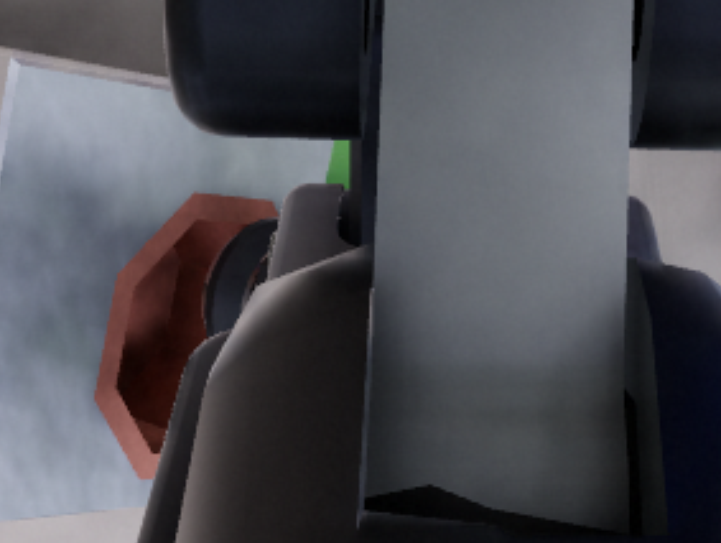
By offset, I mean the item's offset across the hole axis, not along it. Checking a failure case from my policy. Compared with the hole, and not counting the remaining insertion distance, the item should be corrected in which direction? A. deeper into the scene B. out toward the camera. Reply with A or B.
B
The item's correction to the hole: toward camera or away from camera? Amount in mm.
Toward camera, 3.4 mm.
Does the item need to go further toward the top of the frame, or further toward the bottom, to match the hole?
Further toward the bottom
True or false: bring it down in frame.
True
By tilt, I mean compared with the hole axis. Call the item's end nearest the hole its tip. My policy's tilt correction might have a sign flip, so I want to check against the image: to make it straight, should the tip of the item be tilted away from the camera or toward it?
The tip should be tilted toward the camera.
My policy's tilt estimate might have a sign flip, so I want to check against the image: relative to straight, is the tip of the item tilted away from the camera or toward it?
The tip is tilted away from the camera.
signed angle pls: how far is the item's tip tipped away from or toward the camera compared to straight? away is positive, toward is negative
+4°
